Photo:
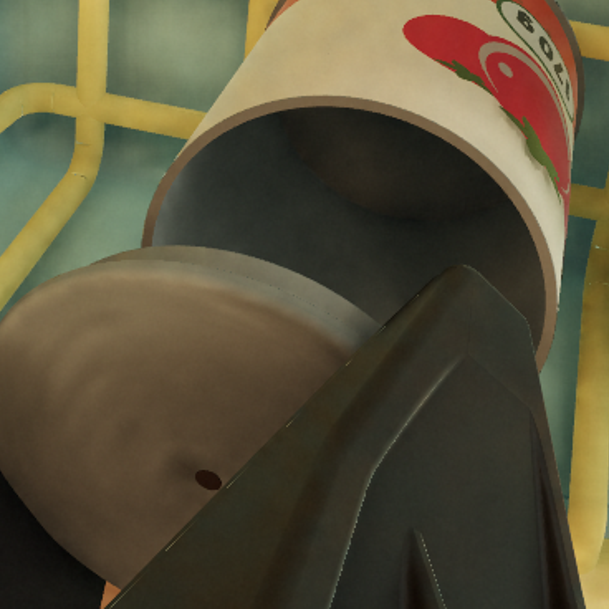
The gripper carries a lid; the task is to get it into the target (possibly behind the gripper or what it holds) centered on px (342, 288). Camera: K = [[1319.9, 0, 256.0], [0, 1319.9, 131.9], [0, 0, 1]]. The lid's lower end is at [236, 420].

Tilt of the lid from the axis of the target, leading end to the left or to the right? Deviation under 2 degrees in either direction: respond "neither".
neither
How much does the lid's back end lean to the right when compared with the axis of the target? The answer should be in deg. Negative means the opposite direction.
-1
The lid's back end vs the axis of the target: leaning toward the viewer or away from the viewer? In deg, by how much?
away, 9 degrees
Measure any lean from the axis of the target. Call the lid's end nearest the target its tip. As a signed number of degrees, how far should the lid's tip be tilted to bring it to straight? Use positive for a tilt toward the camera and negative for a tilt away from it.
-9°
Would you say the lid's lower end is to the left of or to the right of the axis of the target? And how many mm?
left, 5 mm
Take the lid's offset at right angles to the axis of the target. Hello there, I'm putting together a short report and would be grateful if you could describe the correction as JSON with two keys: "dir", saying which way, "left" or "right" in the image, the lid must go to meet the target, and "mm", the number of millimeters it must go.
{"dir": "right", "mm": 5}
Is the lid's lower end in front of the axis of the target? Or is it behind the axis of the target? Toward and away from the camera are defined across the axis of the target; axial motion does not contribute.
behind
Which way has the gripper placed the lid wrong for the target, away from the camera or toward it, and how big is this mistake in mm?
Away from the camera, 4 mm.
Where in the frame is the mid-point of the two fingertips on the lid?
[259, 343]
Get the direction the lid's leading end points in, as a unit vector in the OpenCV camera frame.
[0.31, -0.55, 0.78]
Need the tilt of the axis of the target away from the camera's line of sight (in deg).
34 degrees
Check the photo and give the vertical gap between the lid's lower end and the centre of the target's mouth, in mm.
21 mm
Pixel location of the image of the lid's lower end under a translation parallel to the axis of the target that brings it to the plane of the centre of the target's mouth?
[289, 297]
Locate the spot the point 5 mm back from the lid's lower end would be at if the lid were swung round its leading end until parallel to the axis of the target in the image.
[221, 454]
